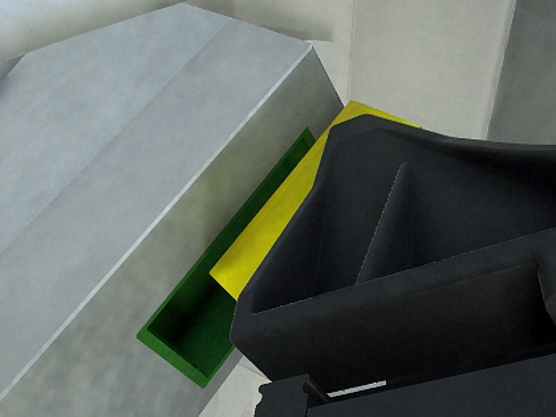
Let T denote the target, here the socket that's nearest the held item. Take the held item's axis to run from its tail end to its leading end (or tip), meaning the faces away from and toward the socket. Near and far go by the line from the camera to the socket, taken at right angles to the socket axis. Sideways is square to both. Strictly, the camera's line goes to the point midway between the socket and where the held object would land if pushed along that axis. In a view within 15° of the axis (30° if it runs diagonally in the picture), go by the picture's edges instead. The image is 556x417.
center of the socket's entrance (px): [256, 256]
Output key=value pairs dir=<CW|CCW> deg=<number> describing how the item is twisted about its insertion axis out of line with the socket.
dir=CCW deg=2
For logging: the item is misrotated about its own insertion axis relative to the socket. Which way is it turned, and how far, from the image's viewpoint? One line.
counterclockwise 2 degrees
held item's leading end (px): [312, 214]
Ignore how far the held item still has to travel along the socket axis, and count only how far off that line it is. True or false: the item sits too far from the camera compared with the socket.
True
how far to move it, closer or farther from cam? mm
closer, 1 mm
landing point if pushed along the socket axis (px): [290, 202]
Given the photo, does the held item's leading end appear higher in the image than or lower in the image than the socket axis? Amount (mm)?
18 mm higher
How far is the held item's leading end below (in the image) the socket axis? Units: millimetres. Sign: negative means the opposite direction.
-18
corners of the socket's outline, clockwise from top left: [303, 136], [342, 200], [207, 378], [145, 328]
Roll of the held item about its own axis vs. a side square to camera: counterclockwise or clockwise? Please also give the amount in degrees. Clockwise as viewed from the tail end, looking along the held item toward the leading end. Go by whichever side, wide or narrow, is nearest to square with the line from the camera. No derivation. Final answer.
14° clockwise
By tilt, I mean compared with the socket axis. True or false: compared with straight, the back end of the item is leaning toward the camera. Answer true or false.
true
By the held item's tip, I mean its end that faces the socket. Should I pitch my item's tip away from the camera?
No.
